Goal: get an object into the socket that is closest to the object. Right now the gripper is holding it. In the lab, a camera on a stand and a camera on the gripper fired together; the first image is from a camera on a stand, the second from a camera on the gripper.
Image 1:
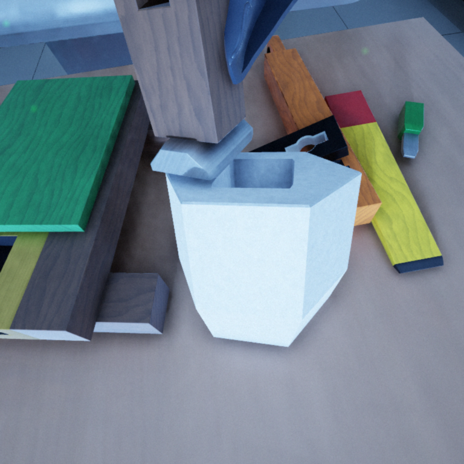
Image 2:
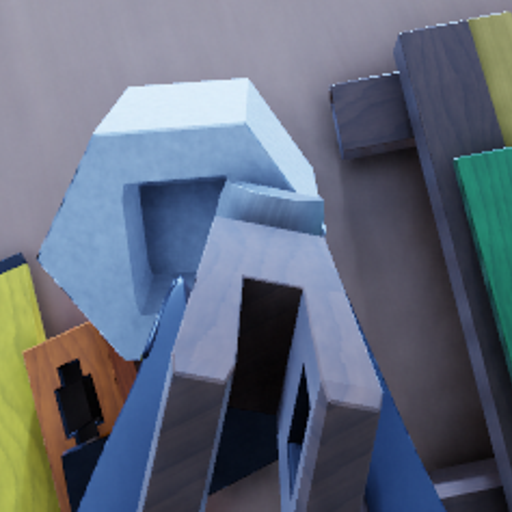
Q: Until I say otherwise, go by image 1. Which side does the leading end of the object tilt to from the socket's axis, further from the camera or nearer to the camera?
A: further

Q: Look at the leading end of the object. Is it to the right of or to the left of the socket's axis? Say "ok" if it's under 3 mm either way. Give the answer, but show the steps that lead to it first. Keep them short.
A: Leading end at (206, 153), socket at (256, 171)
Gap along the axis ≈ 6.5 mm
Pushed straight in, it lands at (207, 170)
Its miss has a component of 49.1 px to the left
Scale that way ≈ 2.59 px/mm
Offset = 49.1 / 2.59 = 19.0 mm
=> left

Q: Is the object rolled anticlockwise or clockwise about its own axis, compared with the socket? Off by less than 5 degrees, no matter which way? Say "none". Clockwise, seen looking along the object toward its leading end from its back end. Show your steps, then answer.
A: Across its leading end, its midline runs from (178, 149) to (236, 157)
Matched to the socket, that would run from (174, 154) to (239, 152)
So it's rolled about 16° clockwise
=> clockwise

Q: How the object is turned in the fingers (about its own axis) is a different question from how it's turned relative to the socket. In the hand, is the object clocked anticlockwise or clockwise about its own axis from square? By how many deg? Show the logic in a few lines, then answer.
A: Across its leading end, its midline runs from (178, 149) to (236, 157)
Square in the fingers, that would run from (175, 153) to (238, 153)
So it's rolled about 13° clockwise
=> 13 degrees clockwise

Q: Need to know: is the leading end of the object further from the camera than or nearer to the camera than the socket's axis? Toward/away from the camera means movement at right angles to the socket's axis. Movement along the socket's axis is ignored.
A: further

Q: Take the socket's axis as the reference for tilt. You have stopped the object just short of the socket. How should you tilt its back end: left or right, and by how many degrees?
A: Right, 4°

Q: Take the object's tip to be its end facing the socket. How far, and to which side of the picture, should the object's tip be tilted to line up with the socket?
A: 4° to the left
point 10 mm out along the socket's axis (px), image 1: (256, 144)
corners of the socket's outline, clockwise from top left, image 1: (231, 159), (294, 158), (292, 188), (208, 187)
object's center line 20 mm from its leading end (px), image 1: (195, 99)
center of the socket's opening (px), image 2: (182, 246)
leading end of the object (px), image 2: (260, 259)
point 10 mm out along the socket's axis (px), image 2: (177, 269)
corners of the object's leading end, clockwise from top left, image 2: (224, 177), (326, 197), (296, 341), (192, 322)
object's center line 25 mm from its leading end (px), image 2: (260, 297)
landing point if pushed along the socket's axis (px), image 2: (260, 245)
